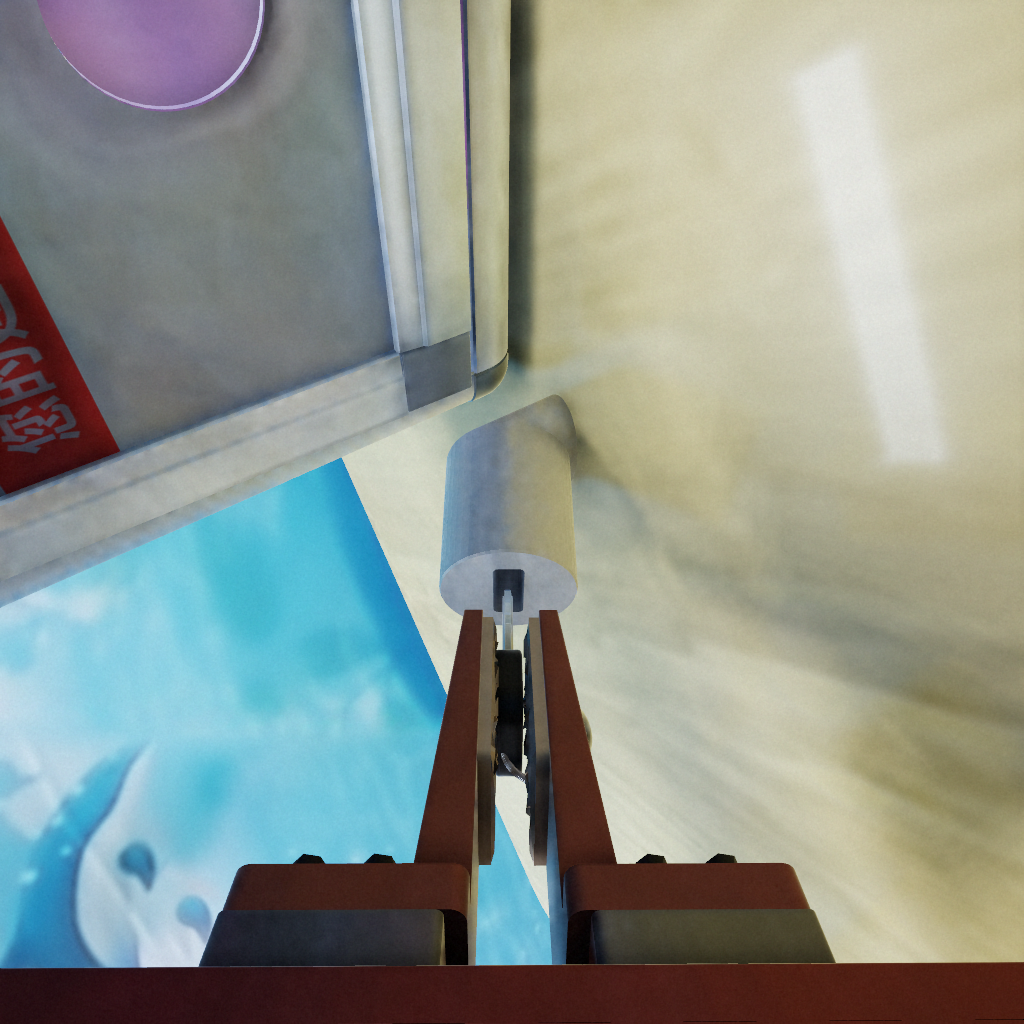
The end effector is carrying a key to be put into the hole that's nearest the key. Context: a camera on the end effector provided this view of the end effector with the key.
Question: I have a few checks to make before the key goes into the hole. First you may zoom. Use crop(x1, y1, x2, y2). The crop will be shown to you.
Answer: crop(300, 510, 670, 880)
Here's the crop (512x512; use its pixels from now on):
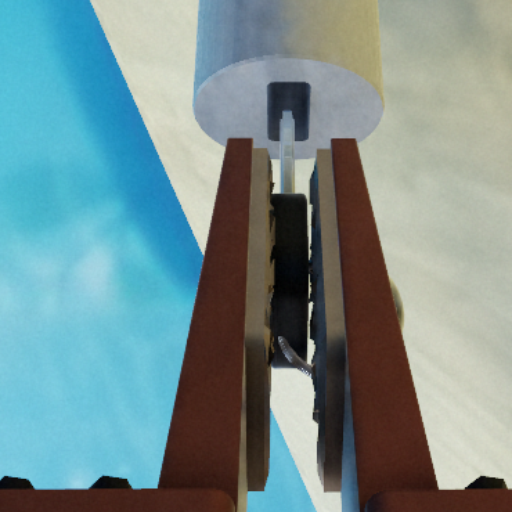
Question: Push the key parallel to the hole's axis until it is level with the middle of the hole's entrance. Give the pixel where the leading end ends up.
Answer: (287, 110)
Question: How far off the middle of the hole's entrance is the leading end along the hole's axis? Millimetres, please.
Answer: 0.3 mm
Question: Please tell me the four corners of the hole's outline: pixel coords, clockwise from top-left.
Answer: (266, 82), (311, 82), (308, 141), (267, 141)
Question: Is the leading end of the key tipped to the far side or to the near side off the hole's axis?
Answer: Far side
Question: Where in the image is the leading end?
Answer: (287, 112)
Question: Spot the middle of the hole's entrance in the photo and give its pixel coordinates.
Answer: (288, 112)
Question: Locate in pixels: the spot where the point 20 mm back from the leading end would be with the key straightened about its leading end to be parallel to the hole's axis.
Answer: (287, 227)
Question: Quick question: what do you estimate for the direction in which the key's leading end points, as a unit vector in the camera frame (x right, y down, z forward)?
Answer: [-0.01, -0.55, 0.83]
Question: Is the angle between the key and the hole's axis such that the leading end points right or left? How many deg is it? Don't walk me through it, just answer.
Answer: 0.2° left
